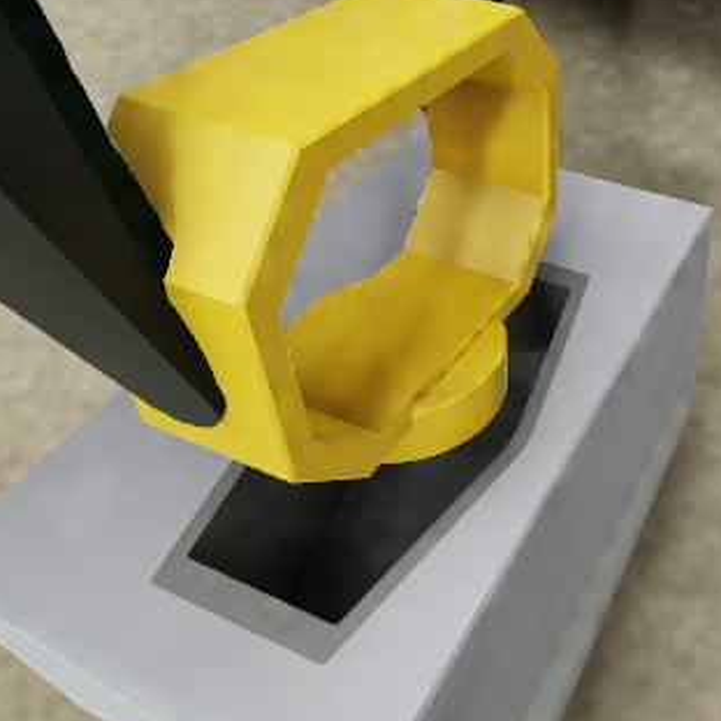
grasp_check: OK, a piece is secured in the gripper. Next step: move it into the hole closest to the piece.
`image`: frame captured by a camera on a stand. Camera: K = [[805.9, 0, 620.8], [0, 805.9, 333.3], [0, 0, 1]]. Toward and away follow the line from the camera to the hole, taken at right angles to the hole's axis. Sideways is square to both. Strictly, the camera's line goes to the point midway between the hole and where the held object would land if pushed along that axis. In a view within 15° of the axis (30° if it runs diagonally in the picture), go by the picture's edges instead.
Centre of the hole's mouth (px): (407, 402)
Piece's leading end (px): (402, 384)
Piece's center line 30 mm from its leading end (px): (364, 144)
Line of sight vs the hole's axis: 42°
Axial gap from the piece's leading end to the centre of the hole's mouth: 3.6 mm
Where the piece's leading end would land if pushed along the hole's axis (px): (407, 404)
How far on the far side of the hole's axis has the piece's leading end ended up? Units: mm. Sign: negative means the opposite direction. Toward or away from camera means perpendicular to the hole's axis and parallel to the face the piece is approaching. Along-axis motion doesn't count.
-0.3
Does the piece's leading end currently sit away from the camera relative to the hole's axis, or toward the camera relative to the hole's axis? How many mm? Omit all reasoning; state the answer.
Toward, 0.3 mm
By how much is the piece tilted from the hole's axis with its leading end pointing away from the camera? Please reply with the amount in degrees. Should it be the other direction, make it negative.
-4
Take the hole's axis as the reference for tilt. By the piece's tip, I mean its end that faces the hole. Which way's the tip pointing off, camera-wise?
Toward the camera.
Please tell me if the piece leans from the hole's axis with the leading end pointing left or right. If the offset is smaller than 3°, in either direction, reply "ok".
Left
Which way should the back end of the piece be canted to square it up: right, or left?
It should be canted left.
